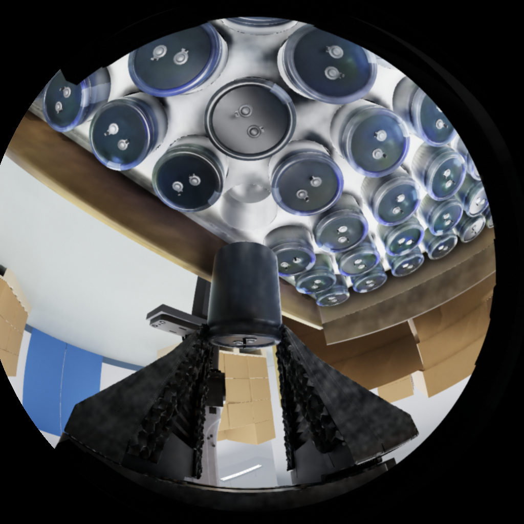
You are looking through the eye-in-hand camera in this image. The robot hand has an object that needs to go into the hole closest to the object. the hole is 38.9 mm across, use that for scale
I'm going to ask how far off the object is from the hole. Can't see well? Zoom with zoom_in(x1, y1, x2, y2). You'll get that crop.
zoom_in(120, 160, 390, 430)
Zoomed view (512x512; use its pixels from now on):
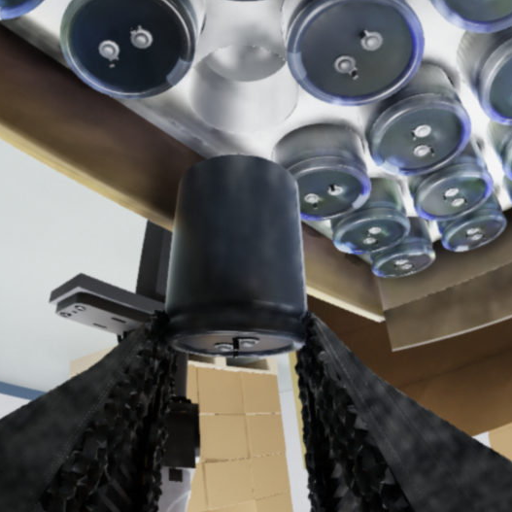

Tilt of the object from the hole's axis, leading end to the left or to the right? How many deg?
0°

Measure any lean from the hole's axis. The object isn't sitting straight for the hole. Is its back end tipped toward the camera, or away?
Away

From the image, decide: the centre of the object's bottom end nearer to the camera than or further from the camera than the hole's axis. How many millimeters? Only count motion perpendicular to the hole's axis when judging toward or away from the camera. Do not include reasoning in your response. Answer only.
Further, 14 mm

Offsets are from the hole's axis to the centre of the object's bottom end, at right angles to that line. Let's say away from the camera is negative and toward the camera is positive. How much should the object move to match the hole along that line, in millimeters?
+14 mm

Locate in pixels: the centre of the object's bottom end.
[238, 190]

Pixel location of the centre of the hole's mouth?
[242, 93]

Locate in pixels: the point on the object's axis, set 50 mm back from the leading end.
[236, 347]

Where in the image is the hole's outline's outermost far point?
[240, 133]

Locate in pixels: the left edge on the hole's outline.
[186, 92]

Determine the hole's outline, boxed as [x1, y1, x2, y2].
[187, 46, 298, 133]

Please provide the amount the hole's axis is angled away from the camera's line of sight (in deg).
38°

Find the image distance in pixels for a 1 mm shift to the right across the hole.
2.8

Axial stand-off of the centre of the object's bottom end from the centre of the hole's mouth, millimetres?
32 mm

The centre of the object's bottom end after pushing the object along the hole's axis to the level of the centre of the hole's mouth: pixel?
[241, 123]

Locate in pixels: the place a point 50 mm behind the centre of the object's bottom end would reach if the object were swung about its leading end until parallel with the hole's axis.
[234, 346]
